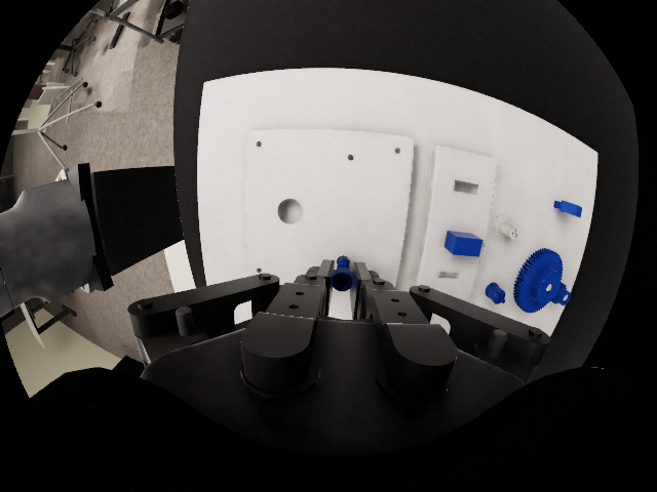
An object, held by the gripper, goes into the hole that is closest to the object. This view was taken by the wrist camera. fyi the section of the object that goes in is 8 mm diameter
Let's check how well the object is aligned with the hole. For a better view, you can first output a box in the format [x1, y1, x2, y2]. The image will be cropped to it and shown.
[280, 220, 390, 330]
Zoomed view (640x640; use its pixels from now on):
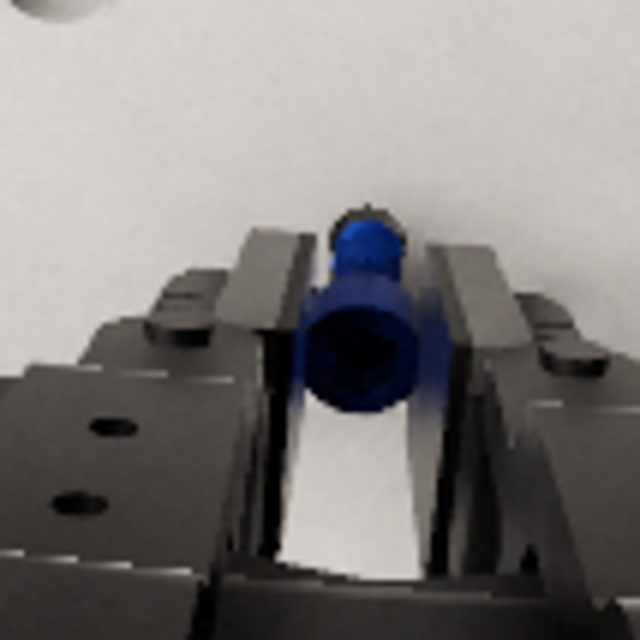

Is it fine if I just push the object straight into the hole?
Yes. It's lined up and straight, so guide it straight in.
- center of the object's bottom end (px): (367, 248)
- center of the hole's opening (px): (367, 243)
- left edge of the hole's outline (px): (329, 239)
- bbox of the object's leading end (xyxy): [333, 216, 402, 280]
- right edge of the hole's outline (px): (405, 246)
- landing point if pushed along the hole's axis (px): (368, 246)
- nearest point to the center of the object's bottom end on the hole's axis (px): (367, 245)
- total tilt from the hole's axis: 2°
